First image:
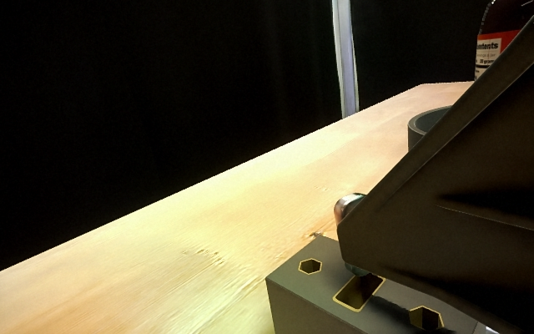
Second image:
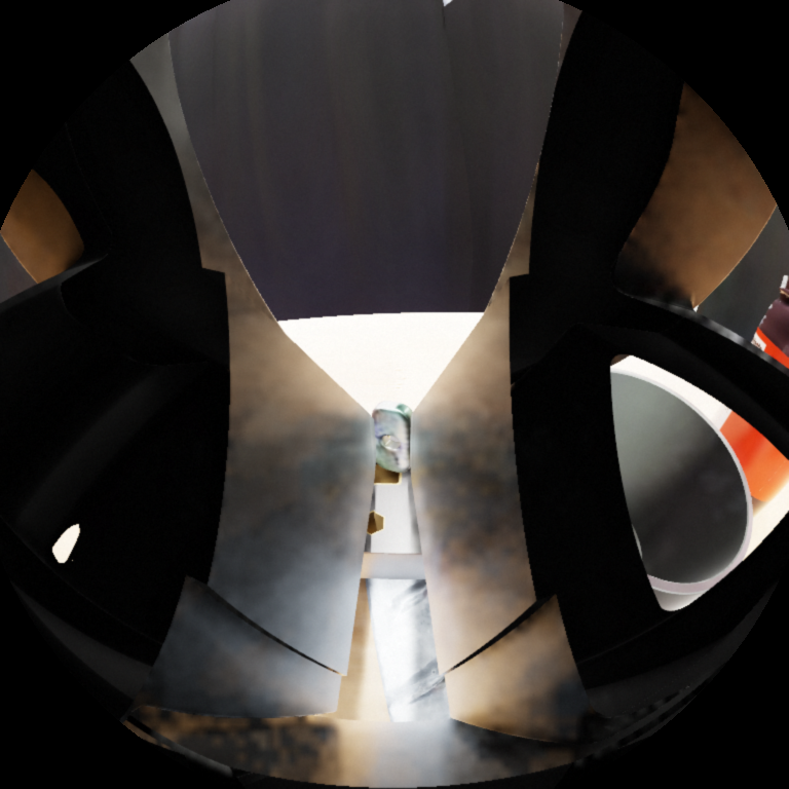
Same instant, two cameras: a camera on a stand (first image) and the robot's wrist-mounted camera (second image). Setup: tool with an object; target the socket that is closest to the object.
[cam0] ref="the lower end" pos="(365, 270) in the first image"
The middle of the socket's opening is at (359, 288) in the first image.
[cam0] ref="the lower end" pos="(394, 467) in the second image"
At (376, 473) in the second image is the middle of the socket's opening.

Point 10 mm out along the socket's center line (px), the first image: (358, 261)
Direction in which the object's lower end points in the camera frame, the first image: [0.24, 0.95, 0.21]
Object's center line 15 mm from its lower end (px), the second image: (393, 433)
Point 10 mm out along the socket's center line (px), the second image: (374, 455)
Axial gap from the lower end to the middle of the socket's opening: 2.1 mm
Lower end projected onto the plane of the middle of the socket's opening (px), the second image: (394, 470)
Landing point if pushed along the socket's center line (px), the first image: (365, 275)

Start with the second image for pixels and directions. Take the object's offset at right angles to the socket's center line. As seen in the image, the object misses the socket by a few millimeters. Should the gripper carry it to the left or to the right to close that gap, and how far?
To the left, 6.3 mm

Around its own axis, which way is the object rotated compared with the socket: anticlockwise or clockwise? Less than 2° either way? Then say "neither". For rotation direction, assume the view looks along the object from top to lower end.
Clockwise

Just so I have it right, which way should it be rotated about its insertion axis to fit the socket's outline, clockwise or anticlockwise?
Anticlockwise

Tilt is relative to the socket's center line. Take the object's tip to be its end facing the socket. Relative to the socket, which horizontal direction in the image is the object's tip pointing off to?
Left

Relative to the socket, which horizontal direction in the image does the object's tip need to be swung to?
Right

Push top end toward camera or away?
toward
